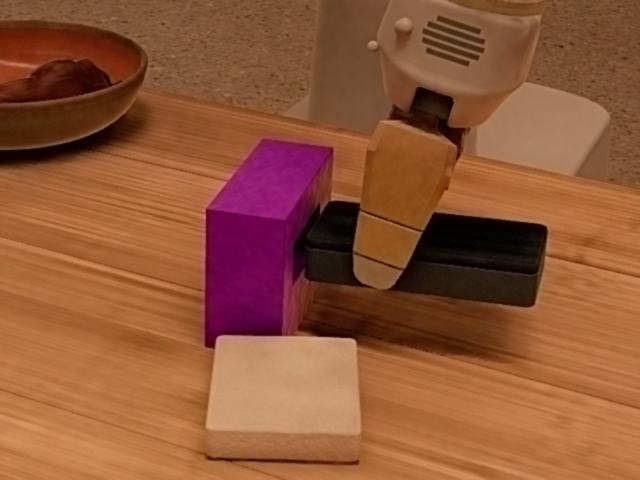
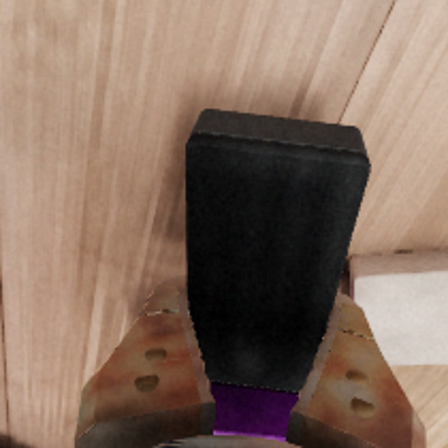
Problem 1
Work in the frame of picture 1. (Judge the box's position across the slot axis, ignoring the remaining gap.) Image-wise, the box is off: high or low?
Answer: High
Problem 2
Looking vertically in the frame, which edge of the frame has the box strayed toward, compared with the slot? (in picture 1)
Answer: The top edge
